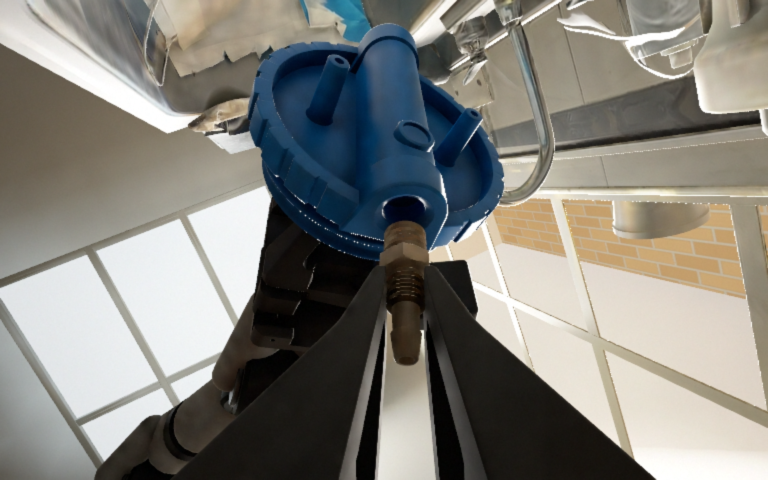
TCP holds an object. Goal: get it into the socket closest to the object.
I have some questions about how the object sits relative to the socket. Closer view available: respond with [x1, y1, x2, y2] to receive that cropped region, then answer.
[300, 150, 510, 360]
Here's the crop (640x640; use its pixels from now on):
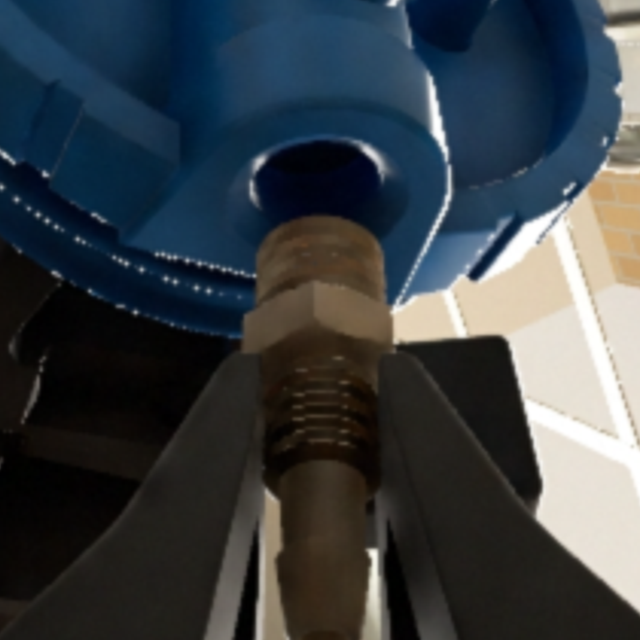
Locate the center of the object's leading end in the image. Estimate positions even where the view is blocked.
[319, 258]
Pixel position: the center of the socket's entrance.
[317, 201]
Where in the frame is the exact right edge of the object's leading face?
[383, 254]
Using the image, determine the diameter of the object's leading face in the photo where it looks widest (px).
126 px
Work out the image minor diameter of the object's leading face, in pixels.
90 px
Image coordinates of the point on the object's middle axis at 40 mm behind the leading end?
[323, 592]
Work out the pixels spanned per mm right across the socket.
9.6
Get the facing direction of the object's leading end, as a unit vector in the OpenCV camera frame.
[0.03, -0.70, 0.71]
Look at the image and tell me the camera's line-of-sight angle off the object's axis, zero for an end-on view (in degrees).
44°
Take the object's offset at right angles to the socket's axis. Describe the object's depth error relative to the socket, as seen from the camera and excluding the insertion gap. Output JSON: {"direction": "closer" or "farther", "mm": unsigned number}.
{"direction": "farther", "mm": 5.3}
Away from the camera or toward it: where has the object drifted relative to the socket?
Away from it
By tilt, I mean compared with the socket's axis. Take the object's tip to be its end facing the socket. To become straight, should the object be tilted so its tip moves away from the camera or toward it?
It should be tilted so its tip moves toward the camera.
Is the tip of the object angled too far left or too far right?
Too far right
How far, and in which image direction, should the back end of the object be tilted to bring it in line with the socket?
4° to the right
